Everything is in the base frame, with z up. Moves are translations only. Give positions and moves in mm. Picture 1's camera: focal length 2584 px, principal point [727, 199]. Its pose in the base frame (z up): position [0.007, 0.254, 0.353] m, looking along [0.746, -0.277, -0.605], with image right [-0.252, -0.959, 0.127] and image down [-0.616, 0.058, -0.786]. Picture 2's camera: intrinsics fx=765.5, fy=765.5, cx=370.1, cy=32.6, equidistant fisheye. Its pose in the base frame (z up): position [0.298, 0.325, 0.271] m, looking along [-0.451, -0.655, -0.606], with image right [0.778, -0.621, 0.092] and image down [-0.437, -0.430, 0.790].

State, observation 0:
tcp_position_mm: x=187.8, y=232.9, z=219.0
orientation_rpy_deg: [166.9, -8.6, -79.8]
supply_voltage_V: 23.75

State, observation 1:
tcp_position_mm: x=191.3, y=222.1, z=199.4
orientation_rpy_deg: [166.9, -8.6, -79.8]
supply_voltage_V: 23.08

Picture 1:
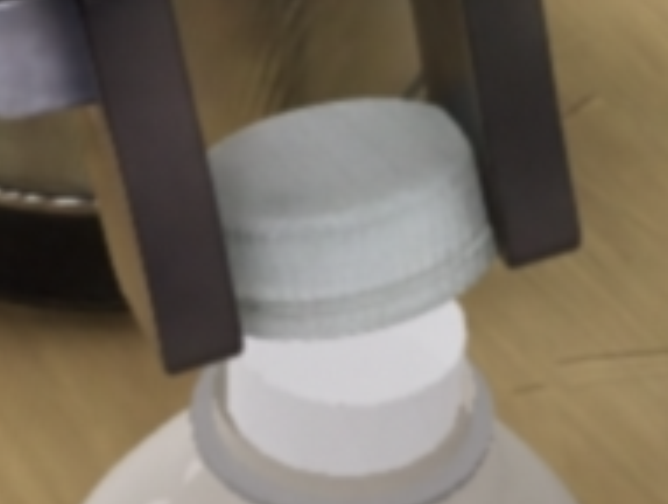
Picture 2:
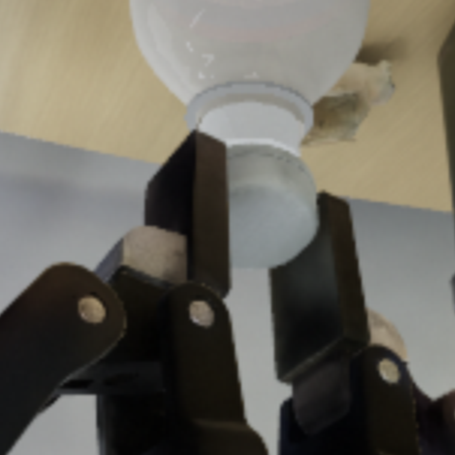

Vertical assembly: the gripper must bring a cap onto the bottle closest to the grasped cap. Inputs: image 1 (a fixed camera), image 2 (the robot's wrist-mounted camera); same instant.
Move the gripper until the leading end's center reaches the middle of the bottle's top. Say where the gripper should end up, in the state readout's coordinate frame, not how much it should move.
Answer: x=191.2, y=222.0, z=192.4
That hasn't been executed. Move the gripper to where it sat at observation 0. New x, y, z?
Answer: x=187.8, y=232.9, z=219.0
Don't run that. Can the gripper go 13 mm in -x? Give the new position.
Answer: x=178.3, y=222.1, z=199.4
